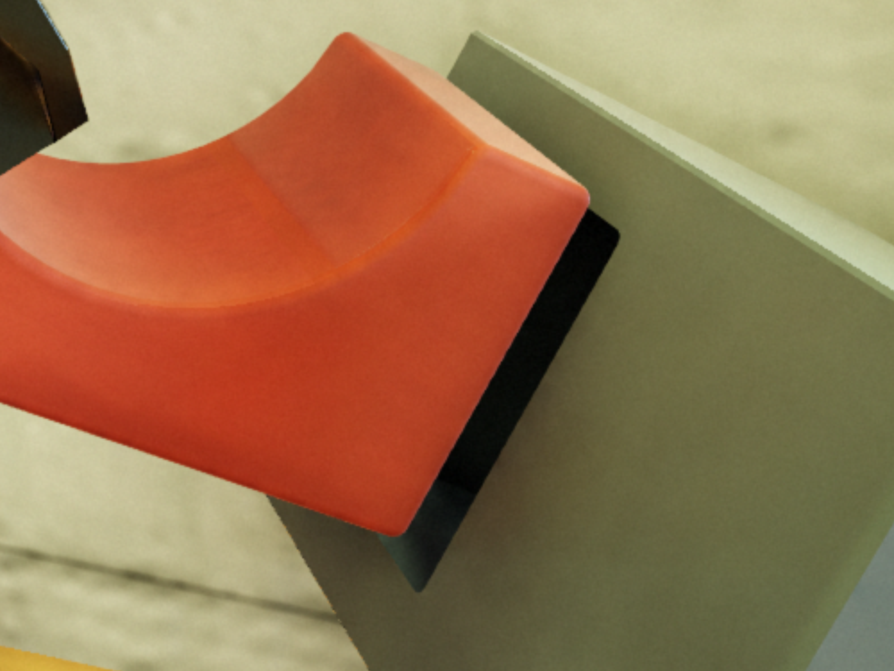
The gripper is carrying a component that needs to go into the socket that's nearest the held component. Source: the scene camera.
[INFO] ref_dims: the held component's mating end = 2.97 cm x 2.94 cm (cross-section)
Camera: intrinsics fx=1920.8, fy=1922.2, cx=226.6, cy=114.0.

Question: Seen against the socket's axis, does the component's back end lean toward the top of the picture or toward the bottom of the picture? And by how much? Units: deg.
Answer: 1° down
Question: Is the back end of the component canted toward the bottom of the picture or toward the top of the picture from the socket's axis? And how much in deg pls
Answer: 1° down
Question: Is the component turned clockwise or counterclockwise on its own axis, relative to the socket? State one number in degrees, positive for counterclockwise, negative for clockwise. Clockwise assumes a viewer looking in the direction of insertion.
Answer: -1
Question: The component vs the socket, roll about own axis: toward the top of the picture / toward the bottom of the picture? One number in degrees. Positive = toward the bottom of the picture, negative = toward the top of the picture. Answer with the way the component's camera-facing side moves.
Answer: 1
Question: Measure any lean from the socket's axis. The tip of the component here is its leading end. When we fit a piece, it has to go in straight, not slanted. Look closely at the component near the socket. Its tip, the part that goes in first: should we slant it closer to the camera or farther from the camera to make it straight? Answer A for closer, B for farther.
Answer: A
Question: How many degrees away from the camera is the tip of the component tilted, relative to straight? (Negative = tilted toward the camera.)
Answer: 2°
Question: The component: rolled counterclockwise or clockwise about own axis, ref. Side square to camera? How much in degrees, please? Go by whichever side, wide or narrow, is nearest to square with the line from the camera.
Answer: 13° clockwise
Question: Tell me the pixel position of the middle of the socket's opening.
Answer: [443, 337]
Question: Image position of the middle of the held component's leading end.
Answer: [424, 291]
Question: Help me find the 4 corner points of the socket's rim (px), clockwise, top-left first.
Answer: [464, 115], [623, 234], [419, 597], [299, 420]
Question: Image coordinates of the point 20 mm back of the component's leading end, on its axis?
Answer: [204, 199]
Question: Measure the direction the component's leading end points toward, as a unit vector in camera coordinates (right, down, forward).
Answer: [0.85, 0.37, 0.37]
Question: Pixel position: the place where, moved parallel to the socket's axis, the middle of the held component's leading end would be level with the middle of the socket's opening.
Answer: [460, 307]
